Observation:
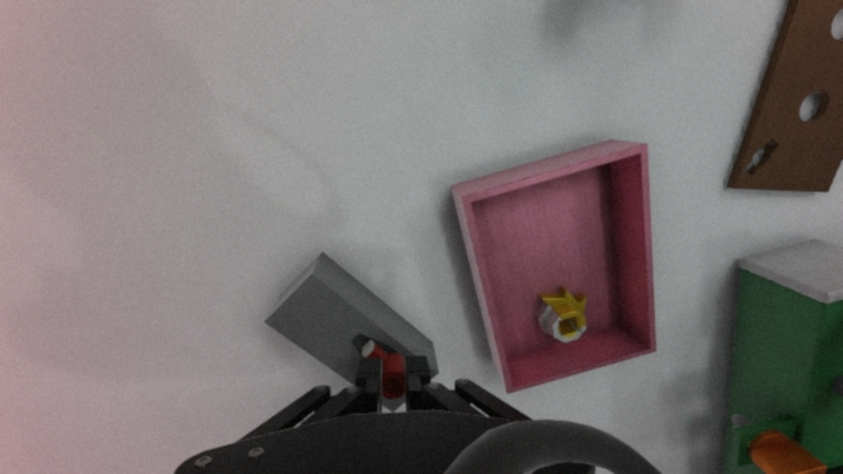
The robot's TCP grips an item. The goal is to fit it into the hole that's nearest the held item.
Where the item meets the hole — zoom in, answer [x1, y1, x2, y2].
[320, 280, 450, 410]
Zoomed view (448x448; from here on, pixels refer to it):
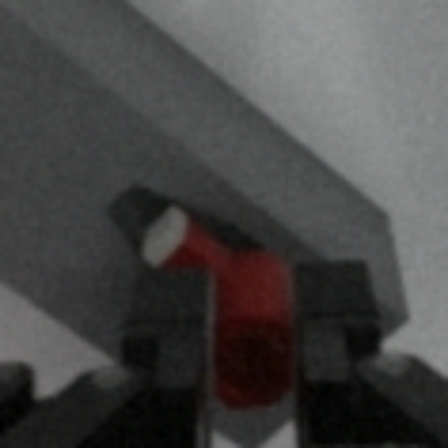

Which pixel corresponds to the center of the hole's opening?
[185, 247]

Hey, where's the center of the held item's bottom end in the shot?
[223, 272]

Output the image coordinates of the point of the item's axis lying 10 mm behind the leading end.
[221, 317]

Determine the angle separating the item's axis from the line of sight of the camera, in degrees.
30°

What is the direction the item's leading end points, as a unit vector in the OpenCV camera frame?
[-0.08, -0.19, 0.98]

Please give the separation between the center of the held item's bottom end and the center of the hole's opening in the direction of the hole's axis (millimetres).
4.4 mm

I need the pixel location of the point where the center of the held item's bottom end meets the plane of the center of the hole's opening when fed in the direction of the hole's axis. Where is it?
[223, 249]

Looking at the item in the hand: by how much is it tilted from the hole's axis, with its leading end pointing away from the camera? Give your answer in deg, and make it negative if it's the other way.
8

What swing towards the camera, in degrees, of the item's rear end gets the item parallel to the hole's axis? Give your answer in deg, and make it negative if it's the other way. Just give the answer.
-8

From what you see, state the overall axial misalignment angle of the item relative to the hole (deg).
8°
